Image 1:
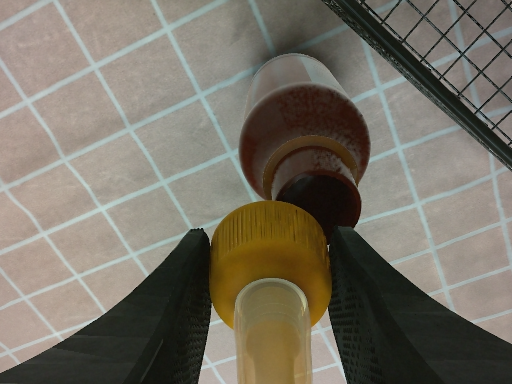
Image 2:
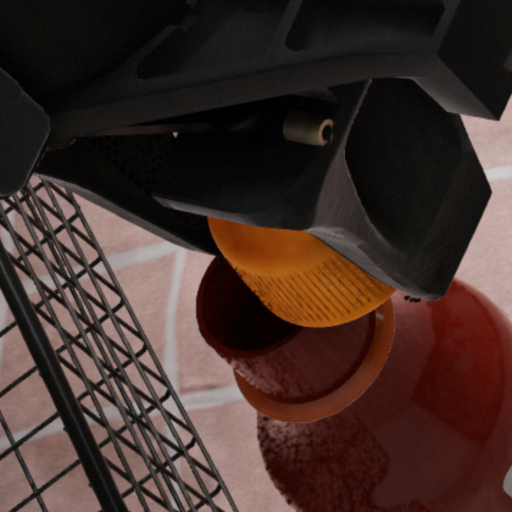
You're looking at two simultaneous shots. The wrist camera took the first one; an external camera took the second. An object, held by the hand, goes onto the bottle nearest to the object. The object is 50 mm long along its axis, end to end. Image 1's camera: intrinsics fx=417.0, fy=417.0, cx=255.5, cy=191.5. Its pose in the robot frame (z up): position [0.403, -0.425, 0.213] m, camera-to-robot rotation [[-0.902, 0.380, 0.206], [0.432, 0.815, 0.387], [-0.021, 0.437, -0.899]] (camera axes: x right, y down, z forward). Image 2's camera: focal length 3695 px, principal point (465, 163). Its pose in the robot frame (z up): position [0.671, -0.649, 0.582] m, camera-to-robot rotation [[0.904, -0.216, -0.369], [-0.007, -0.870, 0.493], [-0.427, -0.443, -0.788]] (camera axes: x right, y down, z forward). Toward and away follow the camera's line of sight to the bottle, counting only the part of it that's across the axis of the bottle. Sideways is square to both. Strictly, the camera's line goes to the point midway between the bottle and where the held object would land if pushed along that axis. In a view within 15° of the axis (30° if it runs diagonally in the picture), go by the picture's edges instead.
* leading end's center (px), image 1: (268, 250)
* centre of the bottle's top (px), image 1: (317, 210)
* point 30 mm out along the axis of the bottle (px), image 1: (333, 277)
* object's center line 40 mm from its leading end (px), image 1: (272, 370)
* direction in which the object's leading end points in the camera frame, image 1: [0.01, -0.46, 0.89]
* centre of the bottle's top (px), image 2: (259, 291)
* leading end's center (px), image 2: (340, 238)
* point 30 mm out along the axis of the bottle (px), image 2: (169, 211)
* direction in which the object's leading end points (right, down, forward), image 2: [0.43, 0.47, 0.77]
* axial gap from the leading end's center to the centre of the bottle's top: 4 mm
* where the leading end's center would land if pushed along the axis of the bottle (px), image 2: (351, 248)
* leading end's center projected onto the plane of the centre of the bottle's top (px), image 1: (268, 242)
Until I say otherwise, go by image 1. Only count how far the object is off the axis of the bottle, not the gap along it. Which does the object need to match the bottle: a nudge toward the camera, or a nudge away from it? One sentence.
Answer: It needs a nudge toward the camera.
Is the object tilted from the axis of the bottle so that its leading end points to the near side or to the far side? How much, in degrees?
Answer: near side, 1 deg
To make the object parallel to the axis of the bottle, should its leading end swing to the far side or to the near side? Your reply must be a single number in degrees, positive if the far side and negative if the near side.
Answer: 1
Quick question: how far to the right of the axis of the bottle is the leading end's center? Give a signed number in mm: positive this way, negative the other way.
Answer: -15
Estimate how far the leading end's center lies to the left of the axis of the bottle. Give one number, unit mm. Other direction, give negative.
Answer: 15
